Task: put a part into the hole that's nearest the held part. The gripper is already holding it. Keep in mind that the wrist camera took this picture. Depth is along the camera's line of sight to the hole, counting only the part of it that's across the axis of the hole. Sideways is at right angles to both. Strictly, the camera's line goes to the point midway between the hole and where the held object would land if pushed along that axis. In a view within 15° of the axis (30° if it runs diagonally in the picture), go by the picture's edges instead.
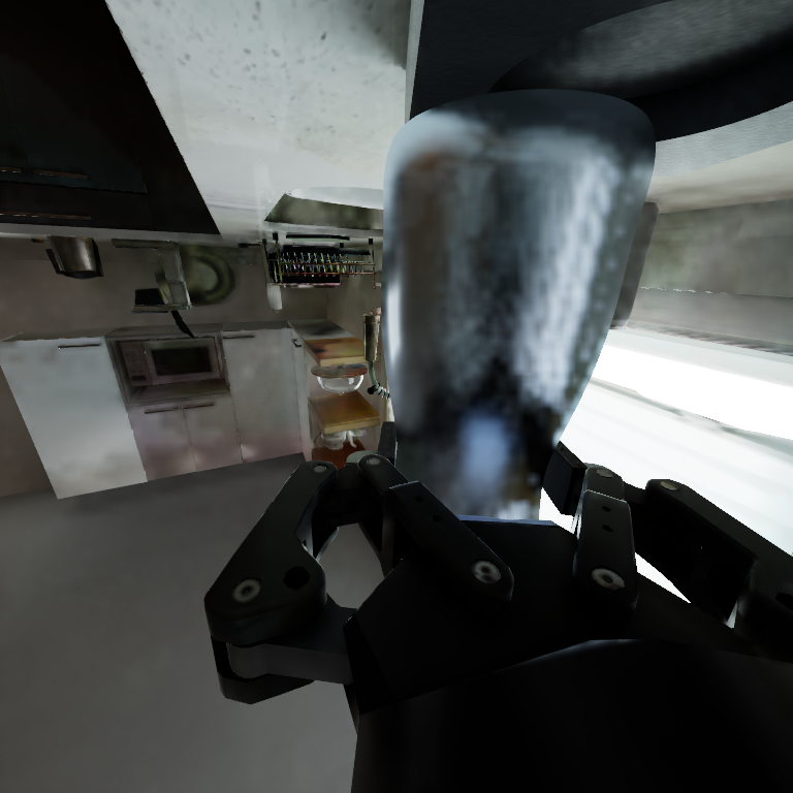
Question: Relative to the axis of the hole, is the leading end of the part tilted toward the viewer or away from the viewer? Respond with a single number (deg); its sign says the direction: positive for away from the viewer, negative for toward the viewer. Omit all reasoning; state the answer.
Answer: -1
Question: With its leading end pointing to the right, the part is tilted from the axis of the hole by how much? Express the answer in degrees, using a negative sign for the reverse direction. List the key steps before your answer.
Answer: Leading end at (511, 138)
50 mm back along its center line: (489, 298)
If it were straight, that would be at (491, 298)
The difference has a component of 2.4 px to the left
At about 2.68 px/mm, that's 2.4 / 2.68 = 0.9 mm
Its tail end leans asin(0.9 / 50) = 1° that way, so its leading end points to the right
Answer: 1
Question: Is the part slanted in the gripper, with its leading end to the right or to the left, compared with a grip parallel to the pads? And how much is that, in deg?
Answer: left, 1 degree
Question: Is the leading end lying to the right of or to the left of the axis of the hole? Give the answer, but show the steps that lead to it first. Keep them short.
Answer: Leading end at (511, 138), hole at (633, 101)
Gap along the axis ≈ 5.1 mm
Pushed straight in, it lands at (513, 119)
Its miss has a component of 119.1 px to the left
Scale that way ≈ 3.71 px/mm
Offset = 119.1 / 3.71 = 32.1 mm
Answer: left
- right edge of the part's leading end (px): (647, 127)
